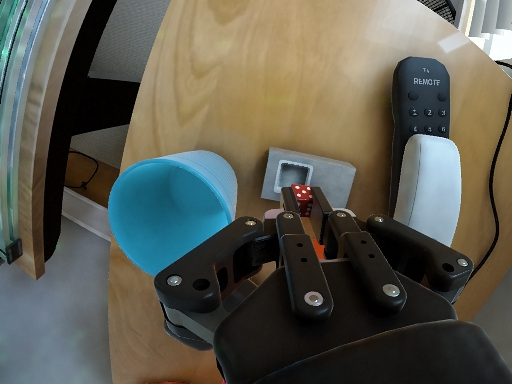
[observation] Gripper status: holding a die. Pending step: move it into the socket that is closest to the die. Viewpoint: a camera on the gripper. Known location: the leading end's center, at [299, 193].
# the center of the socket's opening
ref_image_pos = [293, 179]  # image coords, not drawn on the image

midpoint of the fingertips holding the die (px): [299, 201]
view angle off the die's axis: 41°
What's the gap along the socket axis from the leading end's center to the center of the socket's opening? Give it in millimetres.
Unclear from this far: about 15 to 35 mm. A closer look would settle it.
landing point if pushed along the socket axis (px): [297, 185]
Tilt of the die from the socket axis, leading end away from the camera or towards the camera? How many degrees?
towards, 21°
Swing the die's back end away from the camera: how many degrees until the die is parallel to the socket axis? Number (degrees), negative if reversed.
-21
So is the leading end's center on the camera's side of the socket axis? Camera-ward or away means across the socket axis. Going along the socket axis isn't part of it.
no
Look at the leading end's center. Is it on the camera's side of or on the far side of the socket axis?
far side
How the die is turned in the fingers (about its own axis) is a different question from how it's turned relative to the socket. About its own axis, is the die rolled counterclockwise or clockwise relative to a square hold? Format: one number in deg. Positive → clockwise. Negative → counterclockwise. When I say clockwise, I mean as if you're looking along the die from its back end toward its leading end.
7
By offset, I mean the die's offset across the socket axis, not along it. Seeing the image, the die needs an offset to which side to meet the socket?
The left
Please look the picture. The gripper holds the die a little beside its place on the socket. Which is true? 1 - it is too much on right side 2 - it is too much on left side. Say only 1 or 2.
1
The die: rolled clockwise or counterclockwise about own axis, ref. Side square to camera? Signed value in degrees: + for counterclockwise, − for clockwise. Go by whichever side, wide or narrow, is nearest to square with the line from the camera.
-22
